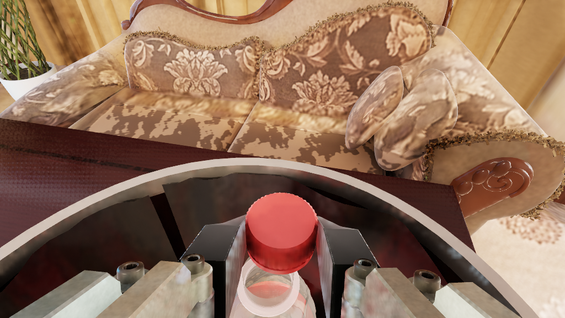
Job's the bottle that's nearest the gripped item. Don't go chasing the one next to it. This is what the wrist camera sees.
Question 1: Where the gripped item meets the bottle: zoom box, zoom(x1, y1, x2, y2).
zoom(180, 148, 350, 318)
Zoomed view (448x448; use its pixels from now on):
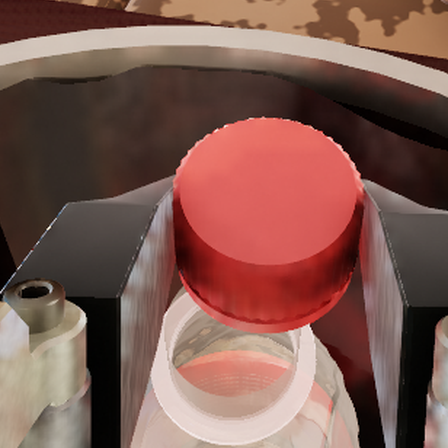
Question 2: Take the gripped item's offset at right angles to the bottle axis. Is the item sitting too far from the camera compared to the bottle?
Yes
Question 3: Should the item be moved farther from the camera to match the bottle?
No
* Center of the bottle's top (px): [233, 352]
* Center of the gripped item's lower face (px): [265, 246]
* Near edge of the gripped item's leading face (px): [266, 334]
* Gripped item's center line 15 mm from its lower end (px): [267, 194]
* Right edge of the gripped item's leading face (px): [355, 246]
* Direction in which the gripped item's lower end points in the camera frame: [-0.03, 0.74, 0.67]
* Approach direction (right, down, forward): [-0.02, 0.74, 0.67]
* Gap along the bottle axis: 31.8 mm
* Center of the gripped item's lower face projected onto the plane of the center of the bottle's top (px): [262, 334]
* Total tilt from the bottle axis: 0°
